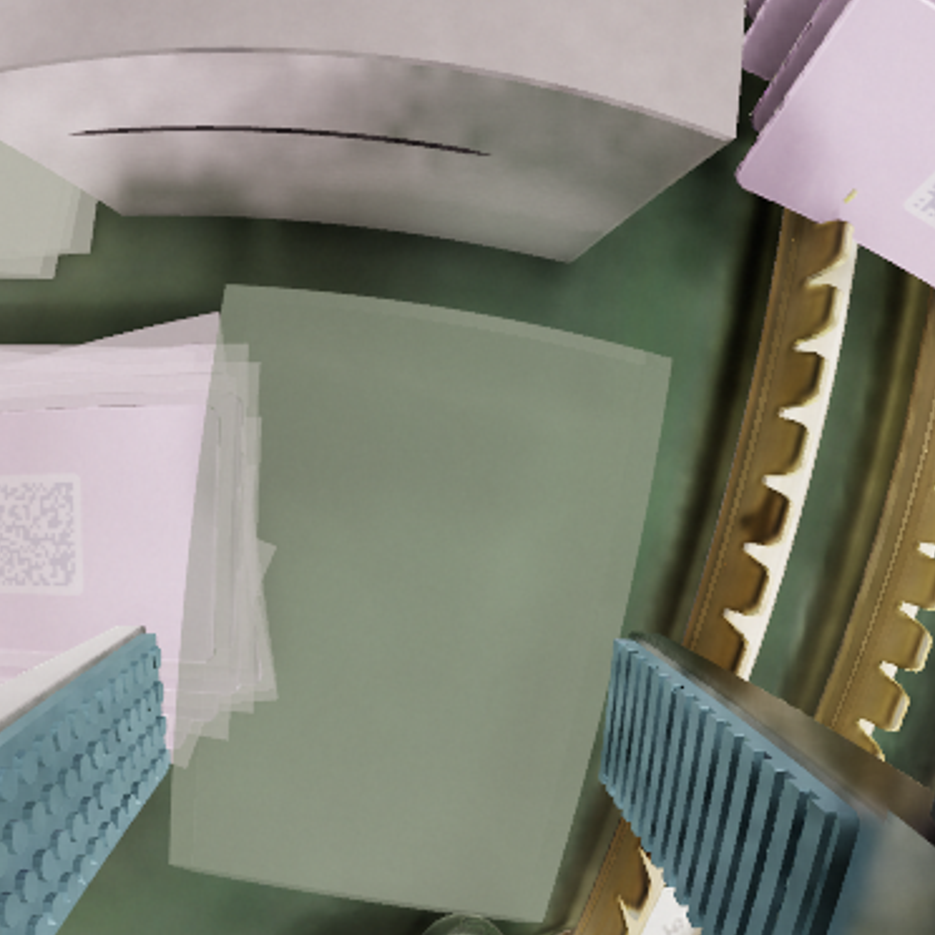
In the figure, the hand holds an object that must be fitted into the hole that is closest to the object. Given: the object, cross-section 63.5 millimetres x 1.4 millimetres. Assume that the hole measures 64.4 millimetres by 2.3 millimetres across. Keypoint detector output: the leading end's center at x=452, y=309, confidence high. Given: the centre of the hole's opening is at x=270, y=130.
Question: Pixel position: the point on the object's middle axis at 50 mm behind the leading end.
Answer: x=395, y=655
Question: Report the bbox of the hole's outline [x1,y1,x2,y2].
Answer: [67, 125, 494, 156]
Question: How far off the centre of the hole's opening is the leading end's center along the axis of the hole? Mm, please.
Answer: 26 mm
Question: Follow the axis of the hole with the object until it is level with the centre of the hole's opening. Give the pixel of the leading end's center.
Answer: x=478, y=144
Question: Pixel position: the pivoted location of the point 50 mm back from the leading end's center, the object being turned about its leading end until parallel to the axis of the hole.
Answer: x=397, y=647
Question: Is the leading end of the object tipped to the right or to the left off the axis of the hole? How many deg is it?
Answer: right, 1°
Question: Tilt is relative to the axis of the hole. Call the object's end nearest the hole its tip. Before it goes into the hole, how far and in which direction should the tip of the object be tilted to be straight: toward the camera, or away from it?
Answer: 5° toward the camera
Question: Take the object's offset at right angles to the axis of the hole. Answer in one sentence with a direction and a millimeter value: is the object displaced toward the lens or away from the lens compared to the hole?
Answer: It is displaced 6 mm toward the lens.
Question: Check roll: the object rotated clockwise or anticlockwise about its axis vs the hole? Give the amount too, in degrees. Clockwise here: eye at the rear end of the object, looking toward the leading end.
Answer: anticlockwise, 2°
